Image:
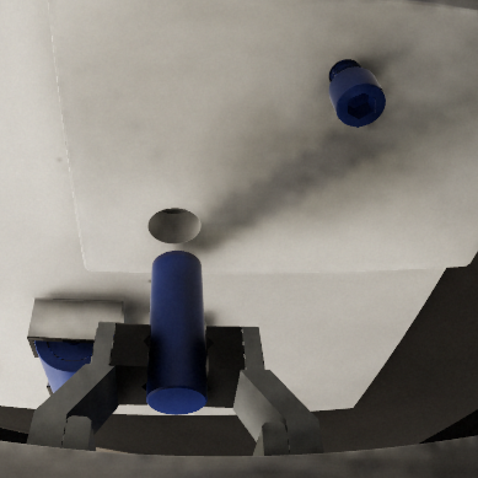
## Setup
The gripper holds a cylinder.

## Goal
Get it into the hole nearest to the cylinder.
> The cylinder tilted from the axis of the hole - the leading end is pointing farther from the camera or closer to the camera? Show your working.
Leading end at [176, 266]
30 mm back along its center line: [176, 342]
If it were straight, that would be at [177, 346]
The difference has a component of 4.4 px closer to the camera
At about 1.7 px/mm, that's 4.4 / 1.7 = 2.6 mm
Its back end leans asin(2.6 / 30) = 5° that way, so its leading end points farther from the camera
=> farther

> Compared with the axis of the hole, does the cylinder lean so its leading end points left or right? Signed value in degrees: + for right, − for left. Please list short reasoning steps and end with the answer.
Leading end at [176, 266]
30 mm back along its center line: [176, 342]
If it were straight, that would be at [177, 346]
The difference has a component of 0.1 px left
At about 3.47 px/mm, that's 0.1 / 3.47 = 0.0 mm
Its back end leans asin(0.0 / 30) = 0° that way
=> 0

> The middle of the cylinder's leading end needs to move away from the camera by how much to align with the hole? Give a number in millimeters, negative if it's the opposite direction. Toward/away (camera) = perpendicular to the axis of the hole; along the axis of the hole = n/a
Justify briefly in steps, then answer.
Leading end at [176, 266], hole at [174, 226]
Gap along the axis ≈ 8.4 mm
Pushed straight in, it lands at [176, 247]
Its miss has a component of 20.6 px farther from the camera
Scale that way ≈ 2.01 px/mm
Offset = 20.6 / 2.01 = 10.2 mm
=> -10.2
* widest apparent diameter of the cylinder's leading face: 50 px
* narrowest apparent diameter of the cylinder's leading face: 34 px
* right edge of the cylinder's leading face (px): [201, 266]
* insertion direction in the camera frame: [0.02, -0.67, 0.74]
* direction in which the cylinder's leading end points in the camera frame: [0.02, -0.60, 0.80]
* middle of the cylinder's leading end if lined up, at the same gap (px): [174, 246]
